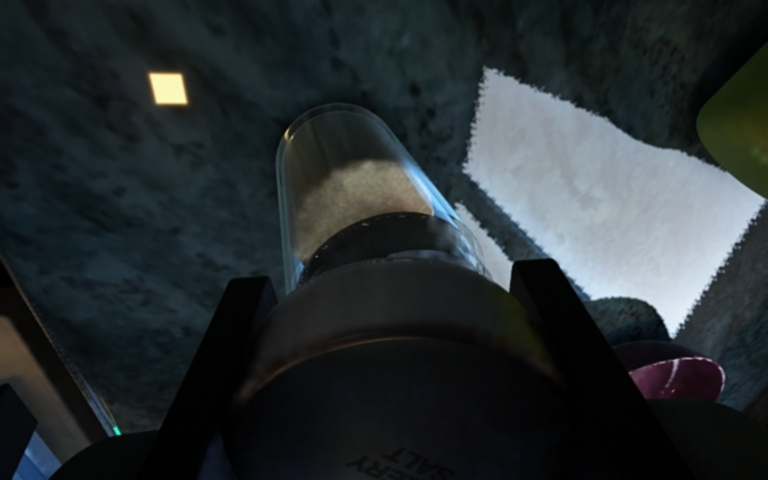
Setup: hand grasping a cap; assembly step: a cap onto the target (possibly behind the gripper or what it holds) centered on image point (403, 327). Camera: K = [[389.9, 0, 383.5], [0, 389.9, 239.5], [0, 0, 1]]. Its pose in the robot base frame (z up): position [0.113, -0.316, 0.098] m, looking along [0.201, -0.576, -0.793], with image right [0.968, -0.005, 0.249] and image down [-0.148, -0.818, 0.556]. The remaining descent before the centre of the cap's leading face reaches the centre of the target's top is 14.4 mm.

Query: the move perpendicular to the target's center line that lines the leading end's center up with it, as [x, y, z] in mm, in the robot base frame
[6.0, -5.4, 0.0]
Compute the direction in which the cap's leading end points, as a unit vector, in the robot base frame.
[0.23, -0.13, -0.96]
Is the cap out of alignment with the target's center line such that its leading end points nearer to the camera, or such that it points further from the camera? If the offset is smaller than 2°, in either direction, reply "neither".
further
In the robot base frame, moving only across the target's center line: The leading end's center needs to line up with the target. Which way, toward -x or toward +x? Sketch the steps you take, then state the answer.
Move to the right ≈ 4.5 mm, along [0.97, 0.24, 0.00]
Move further from the camera ≈ 6.6 mm, along [0.24, -0.97, 0.00]
x: 4.5 × 0.97 + 6.6 × 0.24 = 5.9 mm
Final answer: +x
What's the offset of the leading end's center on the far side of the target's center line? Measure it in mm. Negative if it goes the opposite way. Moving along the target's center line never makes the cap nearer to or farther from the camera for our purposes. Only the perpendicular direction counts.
-6.6
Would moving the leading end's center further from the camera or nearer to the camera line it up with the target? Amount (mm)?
6.6 mm further
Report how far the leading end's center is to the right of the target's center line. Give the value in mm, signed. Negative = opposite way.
-4.5
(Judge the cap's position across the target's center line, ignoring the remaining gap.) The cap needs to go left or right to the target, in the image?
Right
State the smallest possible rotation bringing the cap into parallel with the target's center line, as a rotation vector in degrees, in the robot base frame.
[7, 13, 0]
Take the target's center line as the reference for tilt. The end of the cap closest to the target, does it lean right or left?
It leans right.
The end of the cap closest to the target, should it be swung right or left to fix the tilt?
It should be swung left.
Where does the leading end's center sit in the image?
[395, 378]
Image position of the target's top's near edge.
[379, 252]
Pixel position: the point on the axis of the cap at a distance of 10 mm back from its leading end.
[398, 435]
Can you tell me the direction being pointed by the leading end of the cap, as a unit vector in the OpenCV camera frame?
[-0.02, -0.47, 0.88]
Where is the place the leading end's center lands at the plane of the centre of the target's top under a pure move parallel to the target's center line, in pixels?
[374, 314]
